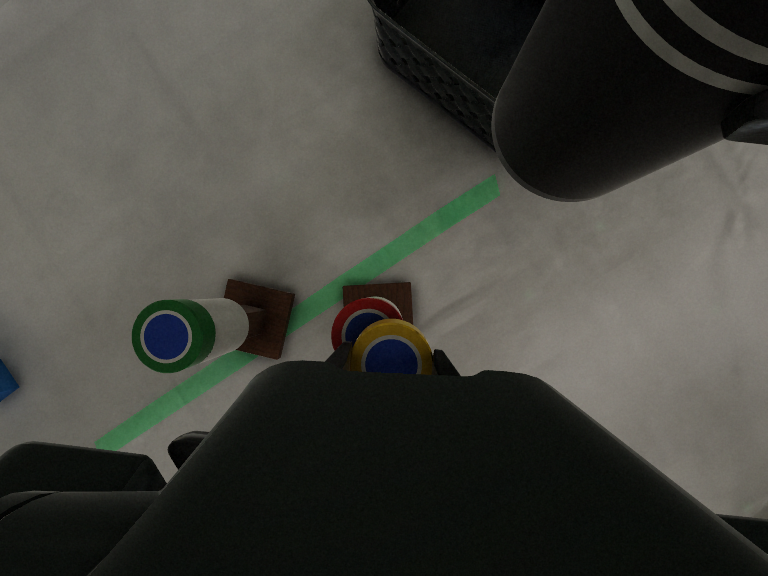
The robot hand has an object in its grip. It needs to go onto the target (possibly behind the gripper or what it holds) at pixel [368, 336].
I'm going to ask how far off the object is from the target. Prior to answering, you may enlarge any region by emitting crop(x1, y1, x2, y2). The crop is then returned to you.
crop(240, 230, 480, 470)
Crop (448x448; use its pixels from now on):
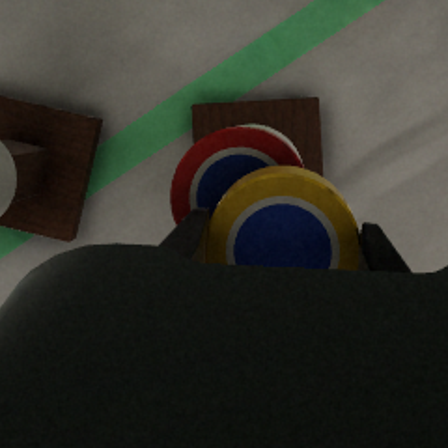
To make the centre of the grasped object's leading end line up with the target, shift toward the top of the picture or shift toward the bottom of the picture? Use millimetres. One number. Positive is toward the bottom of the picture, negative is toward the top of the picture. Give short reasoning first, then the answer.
Leading end at [283, 236], target at [239, 198]
Gap along the axis ≈ 3.7 mm
Pushed straight on, it lands at [283, 233]
Its miss has a component of 35.7 px toward the bottom of the picture
Scale that way ≈ 3.51 px/mm
Offset = 35.7 / 3.51 = 10.2 mm
=> -10.2
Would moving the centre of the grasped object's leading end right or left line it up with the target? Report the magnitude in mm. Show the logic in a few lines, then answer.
Leading end at [283, 236], target at [239, 198]
Gap along the axis ≈ 3.7 mm
Pushed straight on, it lands at [283, 233]
Its miss has a component of 43.2 px right
Scale that way ≈ 3.5 px/mm
Offset = 43.2 / 3.5 = 12.3 mm
=> left, 12.3 mm
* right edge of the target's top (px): [311, 198]
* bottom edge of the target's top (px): [239, 269]
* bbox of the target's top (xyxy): [169, 127, 310, 268]
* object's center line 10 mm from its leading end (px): [282, 248]
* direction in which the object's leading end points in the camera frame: [0.03, -0.07, 1.00]
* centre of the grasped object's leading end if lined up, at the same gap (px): [238, 200]
